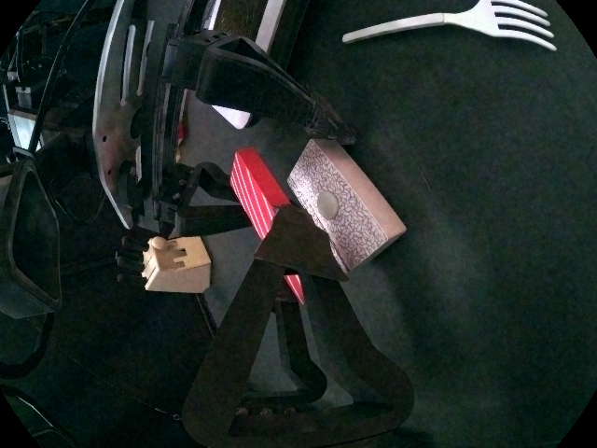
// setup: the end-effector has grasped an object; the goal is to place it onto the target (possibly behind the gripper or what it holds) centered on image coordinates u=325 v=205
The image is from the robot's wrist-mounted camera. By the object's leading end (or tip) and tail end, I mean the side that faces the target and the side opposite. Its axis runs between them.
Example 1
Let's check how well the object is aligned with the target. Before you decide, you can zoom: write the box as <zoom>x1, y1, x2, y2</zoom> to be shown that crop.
<zoom>210, 120, 420, 330</zoom>
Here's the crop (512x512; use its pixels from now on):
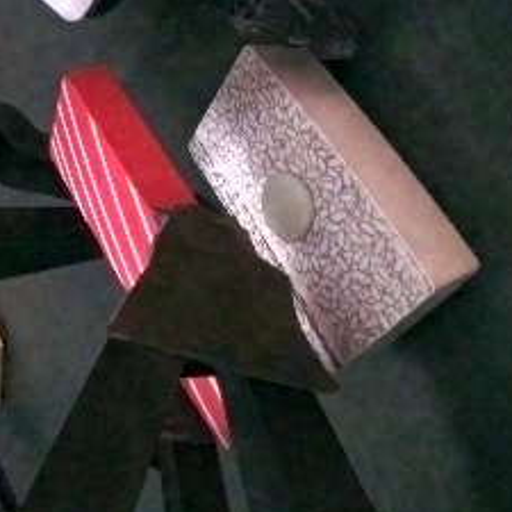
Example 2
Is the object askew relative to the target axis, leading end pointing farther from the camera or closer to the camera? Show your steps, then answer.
Leading end at [180, 239]
10 mm back along its center line: [136, 256]
If it were straight, that would be at [136, 249]
The difference has a component of 2.0 px farther from the camera
At about 2.66 px/mm, that's 2.0 / 2.66 = 0.8 mm
Its tail end leans asin(0.8 / 10) = 5° that way, so its leading end points closer to the camera
Answer: closer
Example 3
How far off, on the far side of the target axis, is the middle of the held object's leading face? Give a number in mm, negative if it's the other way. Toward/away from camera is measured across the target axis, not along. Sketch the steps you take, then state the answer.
Leading end at [180, 239], target at [283, 207]
Gap along the axis ≈ 26.4 mm
Pushed straight on, it lands at [277, 217]
Its miss has a component of 7.7 px farther from the camera
Scale that way ≈ 3.17 px/mm
Offset = 7.7 / 3.17 = 2.4 mm
Answer: 2.4
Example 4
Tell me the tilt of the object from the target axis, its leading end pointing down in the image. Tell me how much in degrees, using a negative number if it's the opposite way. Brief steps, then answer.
Leading end at [180, 239]
10 mm back along its center line: [136, 256]
If it were straight, that would be at [136, 249]
The difference has a component of 6.5 px down in the image
At about 5.45 px/mm, that's 6.5 / 5.45 = 1.2 mm
Its tail end leans asin(1.2 / 10) = 7° that way, so its leading end points up in the image
Answer: -7
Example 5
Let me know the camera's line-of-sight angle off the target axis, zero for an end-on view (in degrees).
45°
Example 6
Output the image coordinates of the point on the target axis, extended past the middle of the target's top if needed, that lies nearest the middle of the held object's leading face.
[185, 228]
